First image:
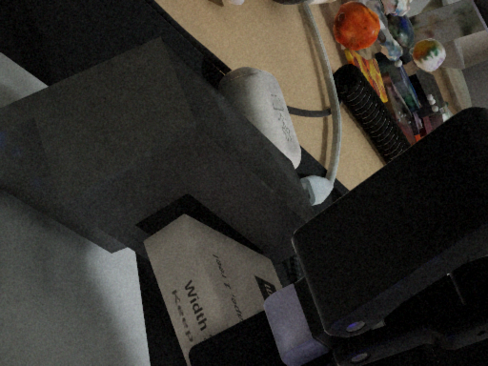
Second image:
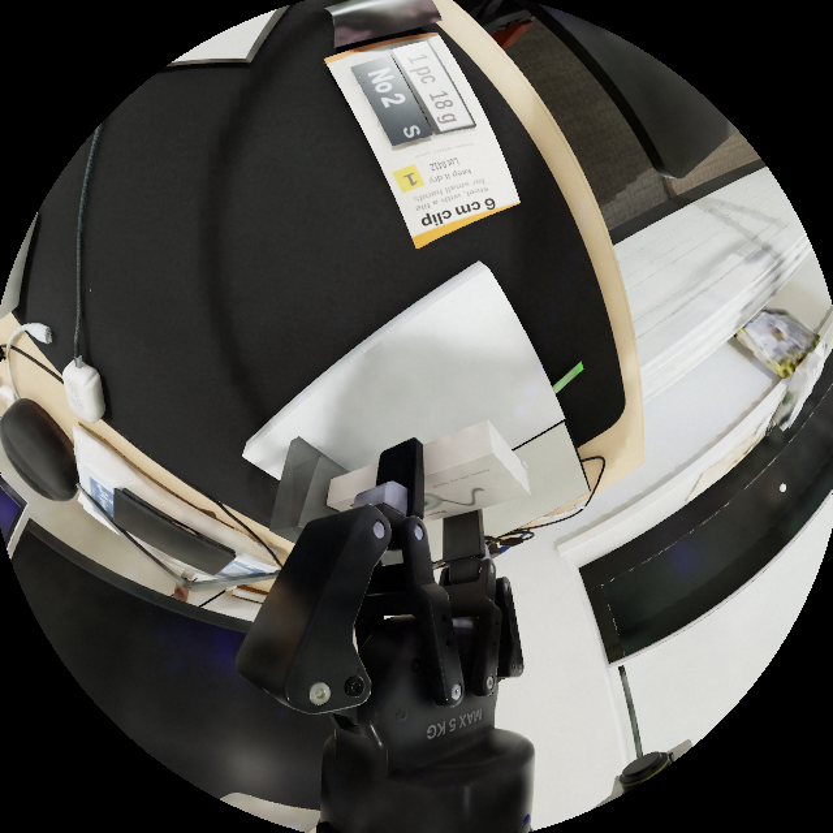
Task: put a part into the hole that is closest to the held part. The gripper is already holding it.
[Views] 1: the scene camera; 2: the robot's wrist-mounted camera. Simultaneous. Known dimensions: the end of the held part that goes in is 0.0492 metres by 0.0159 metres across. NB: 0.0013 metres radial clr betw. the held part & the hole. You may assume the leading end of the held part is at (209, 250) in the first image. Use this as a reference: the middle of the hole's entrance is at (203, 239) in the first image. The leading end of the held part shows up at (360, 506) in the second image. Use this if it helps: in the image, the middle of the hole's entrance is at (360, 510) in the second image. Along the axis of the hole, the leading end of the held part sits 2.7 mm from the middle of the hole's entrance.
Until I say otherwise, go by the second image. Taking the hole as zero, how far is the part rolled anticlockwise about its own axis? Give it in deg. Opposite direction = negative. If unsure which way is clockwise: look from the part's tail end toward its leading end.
6
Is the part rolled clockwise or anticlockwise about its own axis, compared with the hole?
anticlockwise
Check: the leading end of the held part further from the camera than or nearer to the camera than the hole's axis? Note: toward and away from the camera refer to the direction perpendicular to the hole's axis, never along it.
nearer
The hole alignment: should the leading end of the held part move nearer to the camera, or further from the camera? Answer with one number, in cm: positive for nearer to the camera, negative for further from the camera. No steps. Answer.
-0.22
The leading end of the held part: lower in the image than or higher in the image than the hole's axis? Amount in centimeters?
0.19 cm higher
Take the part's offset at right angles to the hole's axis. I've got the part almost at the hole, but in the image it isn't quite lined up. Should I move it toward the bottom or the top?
bottom
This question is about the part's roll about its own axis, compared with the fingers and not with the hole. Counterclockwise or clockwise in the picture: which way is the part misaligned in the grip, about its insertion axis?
counterclockwise
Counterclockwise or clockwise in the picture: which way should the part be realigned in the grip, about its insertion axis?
clockwise
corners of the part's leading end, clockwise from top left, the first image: (142, 241), (184, 212), (270, 258), (231, 283)
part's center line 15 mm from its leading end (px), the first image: (225, 291)
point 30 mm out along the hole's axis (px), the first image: (234, 322)
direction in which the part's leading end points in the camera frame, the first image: [-0.33, -0.78, 0.53]
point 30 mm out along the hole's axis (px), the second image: (399, 500)
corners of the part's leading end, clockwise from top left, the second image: (330, 478), (387, 507), (386, 530), (325, 505)
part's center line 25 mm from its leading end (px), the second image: (392, 498)
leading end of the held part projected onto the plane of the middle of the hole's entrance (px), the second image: (356, 507)
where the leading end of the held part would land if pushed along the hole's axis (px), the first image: (206, 243)
